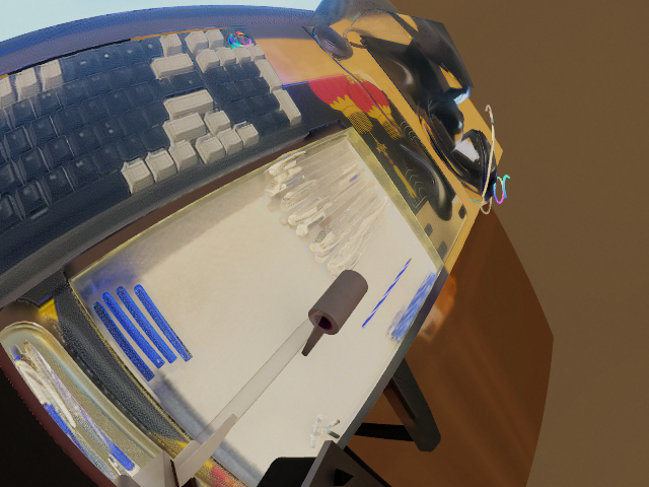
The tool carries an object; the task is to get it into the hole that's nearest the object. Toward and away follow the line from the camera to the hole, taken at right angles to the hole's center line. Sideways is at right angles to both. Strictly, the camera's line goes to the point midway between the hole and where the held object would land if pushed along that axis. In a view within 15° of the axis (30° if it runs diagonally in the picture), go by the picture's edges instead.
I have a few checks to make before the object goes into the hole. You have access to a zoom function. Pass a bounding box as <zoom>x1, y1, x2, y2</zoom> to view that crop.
<zoom>260, 260, 370, 370</zoom>
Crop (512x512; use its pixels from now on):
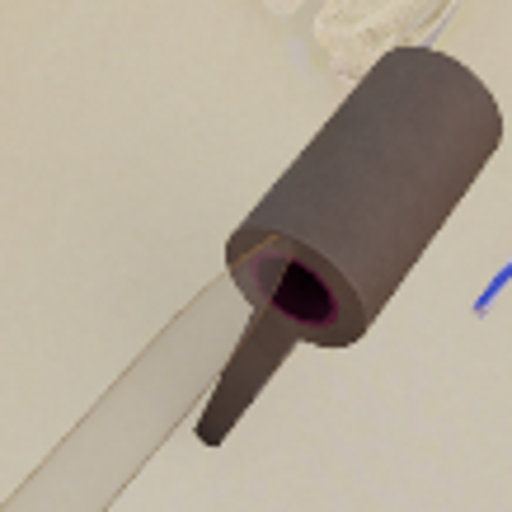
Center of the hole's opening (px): (293,289)
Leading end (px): (282,245)
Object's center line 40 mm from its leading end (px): (94,462)
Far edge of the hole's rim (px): (279,307)
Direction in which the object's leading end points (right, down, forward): [0.51, -0.47, 0.72]
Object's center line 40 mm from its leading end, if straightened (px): (92,475)
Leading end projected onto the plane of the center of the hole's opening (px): (290,235)
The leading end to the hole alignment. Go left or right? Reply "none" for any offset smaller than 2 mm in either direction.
Right
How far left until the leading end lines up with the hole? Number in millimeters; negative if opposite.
-5
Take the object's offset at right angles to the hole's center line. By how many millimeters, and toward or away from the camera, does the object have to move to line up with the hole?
10 mm away from the camera.
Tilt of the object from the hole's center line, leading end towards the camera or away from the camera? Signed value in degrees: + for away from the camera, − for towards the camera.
4
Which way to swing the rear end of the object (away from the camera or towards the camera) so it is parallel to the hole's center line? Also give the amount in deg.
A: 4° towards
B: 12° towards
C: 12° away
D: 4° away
D
